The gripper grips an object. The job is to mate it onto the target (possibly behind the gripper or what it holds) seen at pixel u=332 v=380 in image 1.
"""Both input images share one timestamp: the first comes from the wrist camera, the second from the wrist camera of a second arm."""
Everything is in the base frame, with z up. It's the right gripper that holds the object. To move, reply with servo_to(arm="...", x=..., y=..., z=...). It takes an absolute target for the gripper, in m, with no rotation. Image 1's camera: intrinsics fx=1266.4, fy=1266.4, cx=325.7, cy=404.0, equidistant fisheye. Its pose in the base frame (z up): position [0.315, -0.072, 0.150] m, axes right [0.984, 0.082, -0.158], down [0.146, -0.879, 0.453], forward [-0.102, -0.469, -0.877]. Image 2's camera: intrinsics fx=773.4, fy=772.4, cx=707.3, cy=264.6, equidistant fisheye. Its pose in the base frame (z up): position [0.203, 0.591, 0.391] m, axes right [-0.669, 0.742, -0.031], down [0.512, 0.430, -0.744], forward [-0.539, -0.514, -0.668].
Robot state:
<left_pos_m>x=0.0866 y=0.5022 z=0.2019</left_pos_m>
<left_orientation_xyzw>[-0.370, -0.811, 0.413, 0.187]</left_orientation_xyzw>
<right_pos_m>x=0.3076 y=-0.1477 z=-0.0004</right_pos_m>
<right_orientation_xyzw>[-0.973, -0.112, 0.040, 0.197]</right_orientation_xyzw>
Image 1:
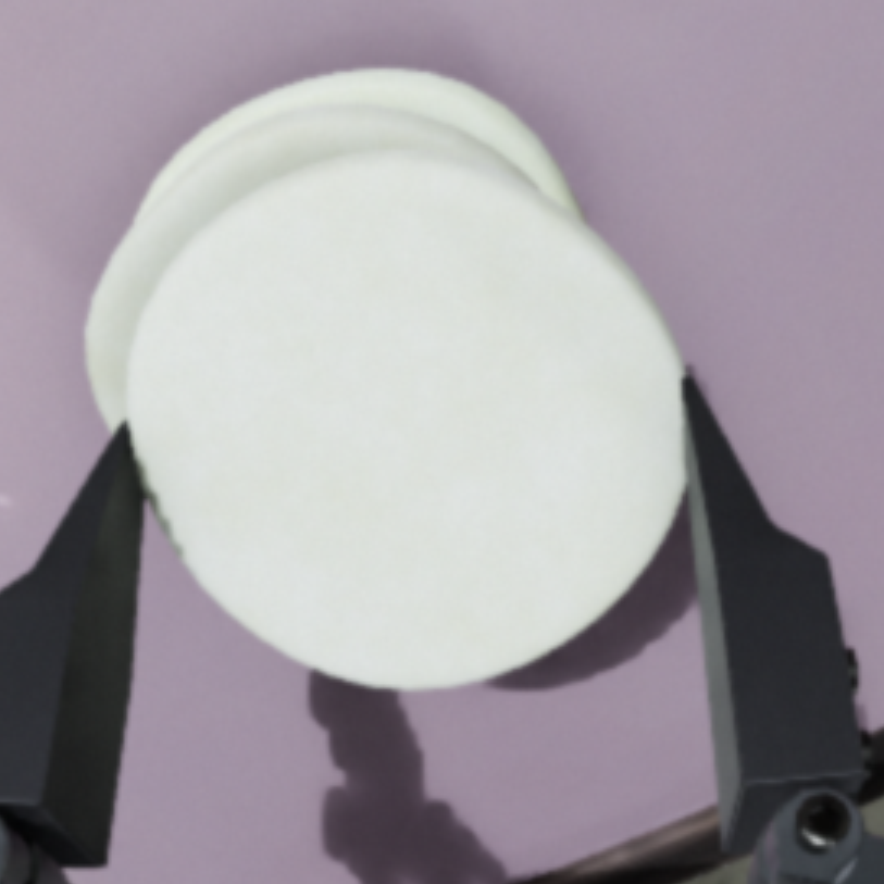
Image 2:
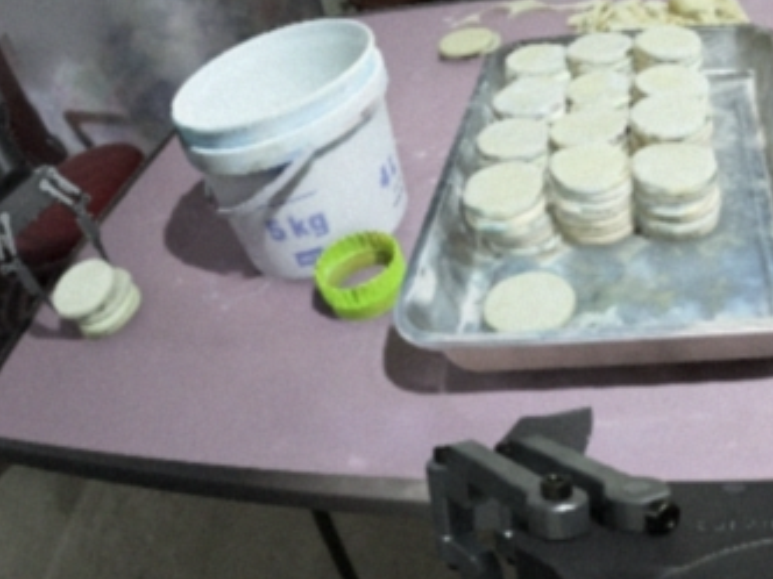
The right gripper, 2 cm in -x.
servo_to(arm="right", x=0.2876, y=-0.1477, z=-0.0004)
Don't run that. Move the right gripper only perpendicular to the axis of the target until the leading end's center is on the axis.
servo_to(arm="right", x=0.2959, y=-0.1475, z=-0.0004)
